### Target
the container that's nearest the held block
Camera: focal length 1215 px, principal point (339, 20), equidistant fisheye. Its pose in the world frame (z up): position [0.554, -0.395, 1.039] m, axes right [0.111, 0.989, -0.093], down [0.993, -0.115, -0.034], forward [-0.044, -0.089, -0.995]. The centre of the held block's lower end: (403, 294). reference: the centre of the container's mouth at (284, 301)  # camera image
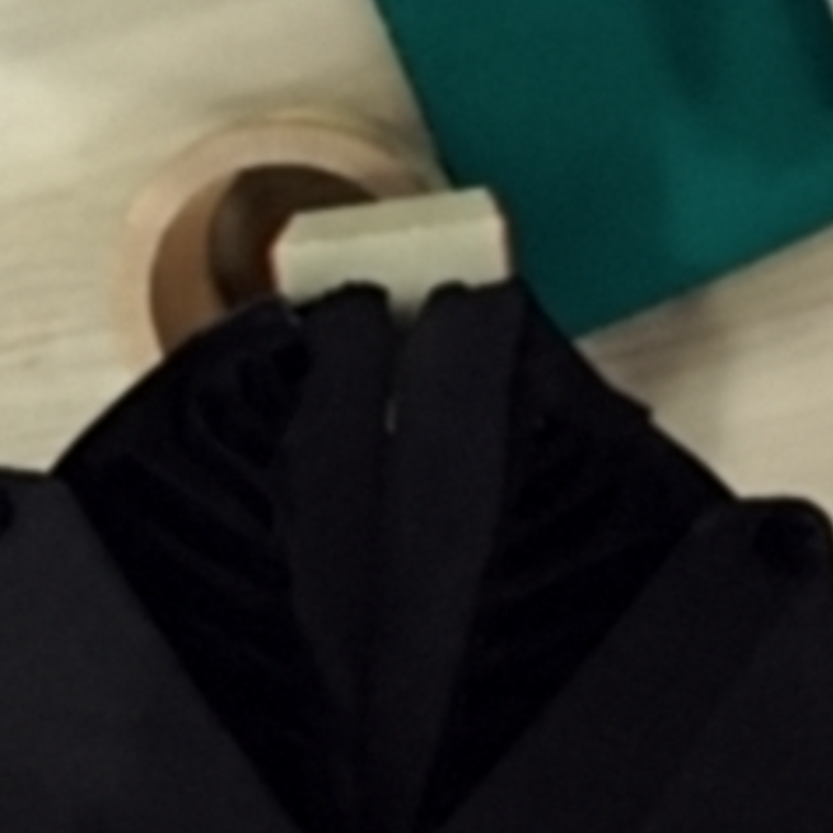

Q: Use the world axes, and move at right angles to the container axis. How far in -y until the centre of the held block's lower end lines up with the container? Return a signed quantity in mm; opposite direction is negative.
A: +19.4

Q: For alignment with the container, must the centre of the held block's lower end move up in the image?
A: No

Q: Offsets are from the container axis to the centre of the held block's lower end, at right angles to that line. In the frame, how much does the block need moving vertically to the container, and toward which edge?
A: 3.1 mm, toward the bottom edge
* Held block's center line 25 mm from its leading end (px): (402, 335)

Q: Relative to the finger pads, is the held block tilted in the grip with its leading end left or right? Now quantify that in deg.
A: 0 degrees
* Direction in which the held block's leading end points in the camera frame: [0.06, 0.01, 1.00]

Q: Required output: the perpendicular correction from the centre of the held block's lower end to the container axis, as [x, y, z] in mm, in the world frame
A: [0.9, -19.4, 0.0]

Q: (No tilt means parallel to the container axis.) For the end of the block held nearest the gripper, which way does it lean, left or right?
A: right
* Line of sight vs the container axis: 14 degrees

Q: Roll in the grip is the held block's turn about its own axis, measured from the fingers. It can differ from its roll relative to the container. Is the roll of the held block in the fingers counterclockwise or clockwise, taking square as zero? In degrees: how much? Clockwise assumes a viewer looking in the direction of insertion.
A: Counterclockwise, 10 degrees

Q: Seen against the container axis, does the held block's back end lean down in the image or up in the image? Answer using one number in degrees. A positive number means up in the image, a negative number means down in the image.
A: -2
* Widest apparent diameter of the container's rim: 277 px
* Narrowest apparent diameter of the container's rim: 265 px

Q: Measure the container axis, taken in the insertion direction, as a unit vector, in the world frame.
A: [0.00, 0.00, -1.00]

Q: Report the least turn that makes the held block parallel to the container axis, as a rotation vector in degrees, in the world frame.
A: [2, -2, 0]

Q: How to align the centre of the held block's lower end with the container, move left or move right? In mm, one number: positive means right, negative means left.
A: -19.2
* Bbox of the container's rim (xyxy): [150, 163, 423, 431]

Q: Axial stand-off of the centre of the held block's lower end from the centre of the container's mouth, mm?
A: Hard to tell when looking along the axis: roughly 0 to 19 mm. A side view would help.
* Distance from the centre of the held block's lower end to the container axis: 19.5 mm
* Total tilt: 3 degrees
